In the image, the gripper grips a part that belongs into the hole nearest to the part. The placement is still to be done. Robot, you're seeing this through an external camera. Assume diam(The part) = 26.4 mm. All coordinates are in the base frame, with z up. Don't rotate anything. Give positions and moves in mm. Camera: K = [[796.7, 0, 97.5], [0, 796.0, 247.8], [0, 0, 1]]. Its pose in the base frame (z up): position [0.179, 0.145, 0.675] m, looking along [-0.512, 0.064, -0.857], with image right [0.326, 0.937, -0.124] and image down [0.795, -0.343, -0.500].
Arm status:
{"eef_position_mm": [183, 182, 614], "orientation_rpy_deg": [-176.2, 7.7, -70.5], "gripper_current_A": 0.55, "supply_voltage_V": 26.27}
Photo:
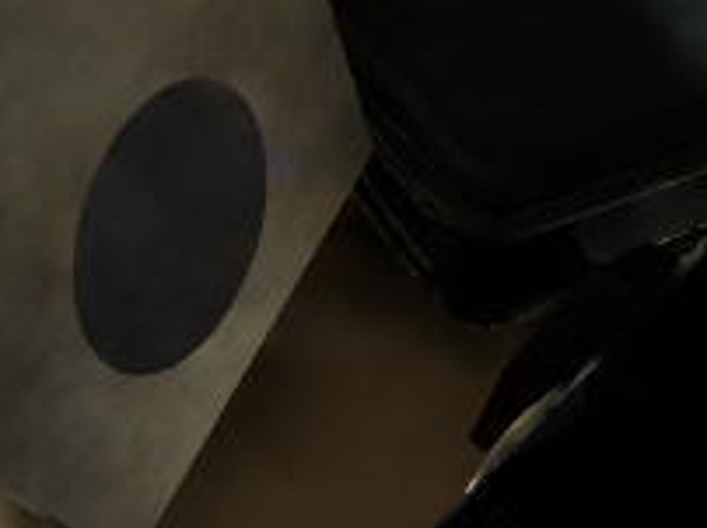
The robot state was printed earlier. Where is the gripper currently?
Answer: [183, 182, 614]
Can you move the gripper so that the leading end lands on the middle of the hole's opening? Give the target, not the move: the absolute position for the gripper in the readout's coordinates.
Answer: [158, 164, 604]
